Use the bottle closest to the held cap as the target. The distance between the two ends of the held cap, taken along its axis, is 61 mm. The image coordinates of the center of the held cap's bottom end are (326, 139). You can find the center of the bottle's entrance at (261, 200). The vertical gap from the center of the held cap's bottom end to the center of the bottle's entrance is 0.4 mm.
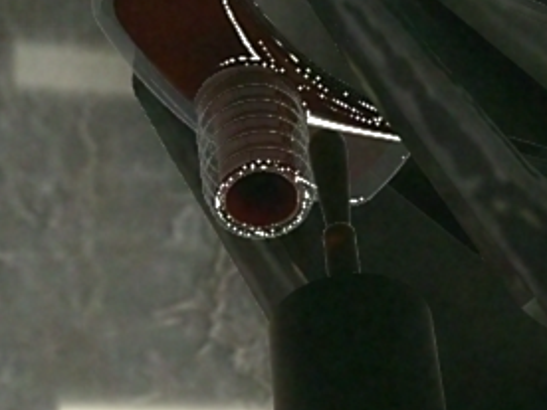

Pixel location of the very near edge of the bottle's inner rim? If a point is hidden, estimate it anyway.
(257, 173)
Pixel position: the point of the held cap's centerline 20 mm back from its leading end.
(343, 288)
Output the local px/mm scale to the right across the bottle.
9.7
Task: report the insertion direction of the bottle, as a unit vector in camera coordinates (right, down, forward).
[-0.13, -0.82, 0.55]
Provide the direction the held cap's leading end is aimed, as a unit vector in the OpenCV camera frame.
[-0.11, -0.84, 0.54]
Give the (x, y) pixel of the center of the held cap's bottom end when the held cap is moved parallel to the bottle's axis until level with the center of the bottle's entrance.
(325, 136)
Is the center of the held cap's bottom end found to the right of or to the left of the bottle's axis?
right
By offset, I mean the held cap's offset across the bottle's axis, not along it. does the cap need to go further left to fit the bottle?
yes
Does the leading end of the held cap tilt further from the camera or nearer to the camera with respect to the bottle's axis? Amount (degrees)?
nearer, 1 degree
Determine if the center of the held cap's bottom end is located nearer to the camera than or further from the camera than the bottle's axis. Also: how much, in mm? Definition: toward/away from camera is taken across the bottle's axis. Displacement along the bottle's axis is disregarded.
nearer, 7.5 mm
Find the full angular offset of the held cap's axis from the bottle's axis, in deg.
1 degree
